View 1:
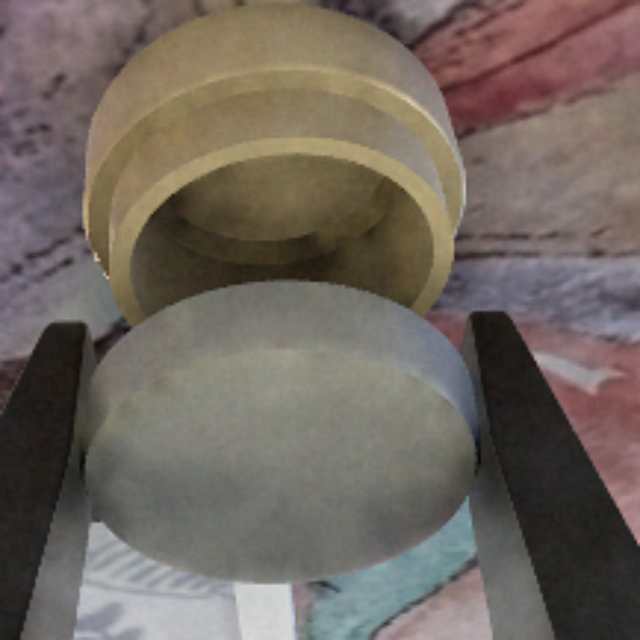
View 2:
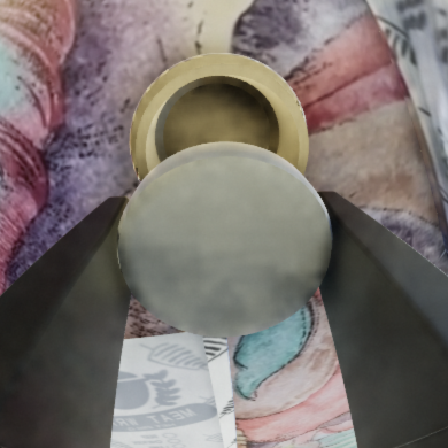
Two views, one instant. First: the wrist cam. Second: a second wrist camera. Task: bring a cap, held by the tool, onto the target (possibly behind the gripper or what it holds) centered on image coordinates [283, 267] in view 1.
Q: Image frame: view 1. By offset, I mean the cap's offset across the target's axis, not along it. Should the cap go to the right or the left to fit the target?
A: It should go to the right.

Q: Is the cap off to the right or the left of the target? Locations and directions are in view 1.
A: It's off to the left.

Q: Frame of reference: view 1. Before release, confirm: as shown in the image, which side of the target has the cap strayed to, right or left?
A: Left

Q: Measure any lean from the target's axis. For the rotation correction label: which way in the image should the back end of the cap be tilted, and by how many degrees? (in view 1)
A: Right, 3°

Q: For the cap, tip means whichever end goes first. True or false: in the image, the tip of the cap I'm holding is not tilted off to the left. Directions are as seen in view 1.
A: True

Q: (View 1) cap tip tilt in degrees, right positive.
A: 3

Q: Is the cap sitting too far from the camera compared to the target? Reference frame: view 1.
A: Yes

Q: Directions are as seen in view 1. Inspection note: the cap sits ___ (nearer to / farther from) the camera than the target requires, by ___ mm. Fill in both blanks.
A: Farther from, 16.3 mm
